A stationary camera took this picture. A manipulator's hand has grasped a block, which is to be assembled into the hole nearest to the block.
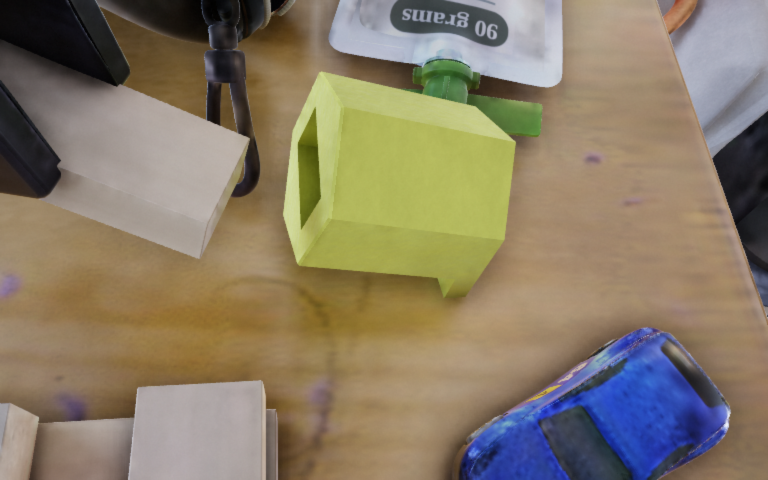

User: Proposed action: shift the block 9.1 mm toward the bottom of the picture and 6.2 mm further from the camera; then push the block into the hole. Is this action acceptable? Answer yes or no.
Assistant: No. That move goes the wrong way. Swing the block's back end 14° toward the bottom of the picture and 14° nearer to the camera, pivoting on its leading end. Roll it 3° clockwise, as seen from its back end. Shift the block 9.1 mm toward the top of the picture and 6.2 mm further from the camera. Then guide it straight in.
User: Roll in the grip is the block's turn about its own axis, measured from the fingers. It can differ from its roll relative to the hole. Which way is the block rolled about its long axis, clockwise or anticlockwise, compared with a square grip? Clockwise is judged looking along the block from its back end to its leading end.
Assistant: anticlockwise
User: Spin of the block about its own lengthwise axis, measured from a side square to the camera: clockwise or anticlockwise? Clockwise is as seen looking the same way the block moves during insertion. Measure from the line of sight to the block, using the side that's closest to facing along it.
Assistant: anticlockwise
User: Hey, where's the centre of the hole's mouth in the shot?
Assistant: [308, 168]
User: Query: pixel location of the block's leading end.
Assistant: [225, 198]
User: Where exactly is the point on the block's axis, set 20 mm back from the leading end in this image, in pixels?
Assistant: [132, 161]
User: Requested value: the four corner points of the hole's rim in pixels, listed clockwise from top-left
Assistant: [315, 105], [321, 197], [300, 230], [297, 143]
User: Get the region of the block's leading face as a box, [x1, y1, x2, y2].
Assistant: [199, 137, 250, 260]
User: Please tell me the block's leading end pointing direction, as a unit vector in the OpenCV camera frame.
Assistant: [0.91, 0.37, 0.18]
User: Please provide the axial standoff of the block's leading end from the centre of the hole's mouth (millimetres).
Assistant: 18.6
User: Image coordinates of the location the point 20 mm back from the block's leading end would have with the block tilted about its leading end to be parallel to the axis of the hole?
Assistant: [122, 185]
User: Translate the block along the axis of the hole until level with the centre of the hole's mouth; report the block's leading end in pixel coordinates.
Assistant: [310, 209]
